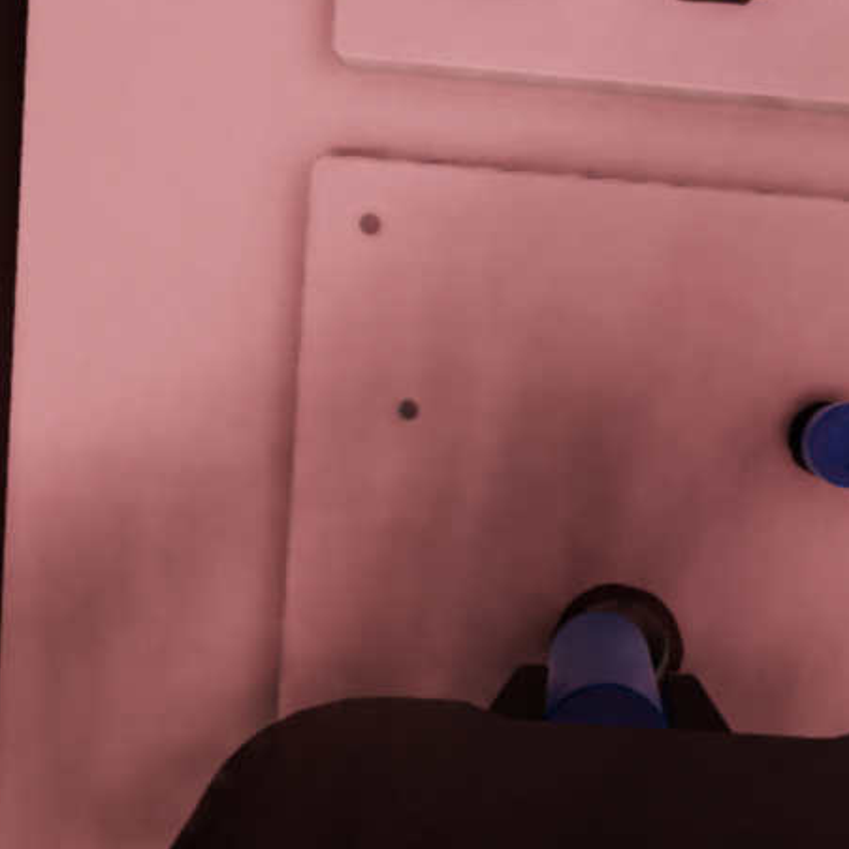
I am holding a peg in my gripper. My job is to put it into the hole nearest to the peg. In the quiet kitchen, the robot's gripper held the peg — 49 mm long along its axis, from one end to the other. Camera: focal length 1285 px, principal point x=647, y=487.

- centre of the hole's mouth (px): x=617, y=650
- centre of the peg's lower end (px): x=599, y=658
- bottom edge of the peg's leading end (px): x=599, y=707
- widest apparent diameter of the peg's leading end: 100 px
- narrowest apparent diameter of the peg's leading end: 97 px
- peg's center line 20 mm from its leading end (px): x=600, y=688
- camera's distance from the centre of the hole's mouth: 21.5 cm
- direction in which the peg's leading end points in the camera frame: [-0.05, -0.09, 1.00]
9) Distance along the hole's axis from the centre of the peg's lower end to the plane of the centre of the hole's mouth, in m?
Can't tell exactly when looking along the axis: probably 0.0000 to 0.0110 m. A look from the side would settle it.
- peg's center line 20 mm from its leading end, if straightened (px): x=601, y=686
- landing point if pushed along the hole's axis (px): x=598, y=650
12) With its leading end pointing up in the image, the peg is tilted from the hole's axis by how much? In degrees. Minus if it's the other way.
1
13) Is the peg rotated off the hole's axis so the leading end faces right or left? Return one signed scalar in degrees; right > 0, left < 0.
0
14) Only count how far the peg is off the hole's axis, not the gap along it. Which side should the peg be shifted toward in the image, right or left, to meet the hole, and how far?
Right, 3.1 mm
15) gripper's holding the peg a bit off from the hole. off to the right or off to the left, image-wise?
to the left
